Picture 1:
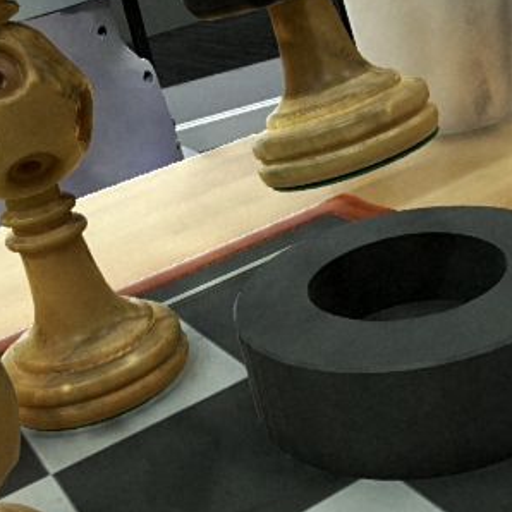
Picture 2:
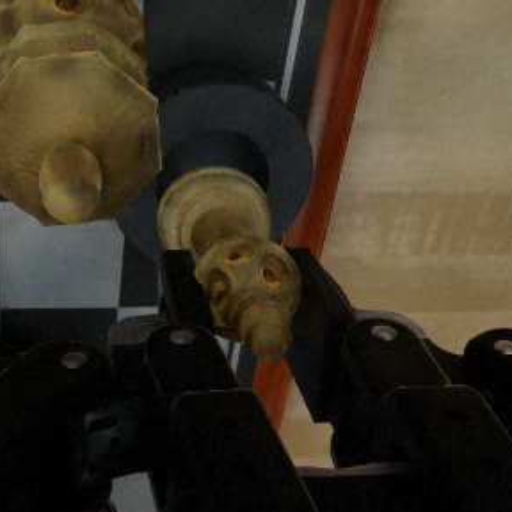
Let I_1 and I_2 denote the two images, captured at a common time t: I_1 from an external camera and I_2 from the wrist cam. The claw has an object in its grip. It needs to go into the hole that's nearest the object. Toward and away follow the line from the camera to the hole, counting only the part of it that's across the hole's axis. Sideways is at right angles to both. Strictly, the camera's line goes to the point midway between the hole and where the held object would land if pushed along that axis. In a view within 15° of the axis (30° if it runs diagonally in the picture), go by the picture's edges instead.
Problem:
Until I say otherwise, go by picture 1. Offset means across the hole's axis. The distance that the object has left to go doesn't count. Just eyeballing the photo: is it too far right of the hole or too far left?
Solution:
It's too far left.
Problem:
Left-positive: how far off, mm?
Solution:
5.0 mm
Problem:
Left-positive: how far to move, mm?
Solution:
-5.0 mm
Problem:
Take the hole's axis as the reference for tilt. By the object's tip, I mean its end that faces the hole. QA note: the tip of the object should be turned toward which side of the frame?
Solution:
Left
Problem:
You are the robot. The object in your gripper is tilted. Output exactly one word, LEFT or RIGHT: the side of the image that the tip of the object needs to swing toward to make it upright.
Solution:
LEFT
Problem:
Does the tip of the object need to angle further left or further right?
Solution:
Further left
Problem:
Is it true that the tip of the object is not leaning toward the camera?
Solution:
No
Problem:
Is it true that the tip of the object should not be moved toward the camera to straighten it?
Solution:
Yes
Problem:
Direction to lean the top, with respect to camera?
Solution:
Toward the camera.
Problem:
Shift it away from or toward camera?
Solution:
Away
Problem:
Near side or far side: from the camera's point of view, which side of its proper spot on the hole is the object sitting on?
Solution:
Near side
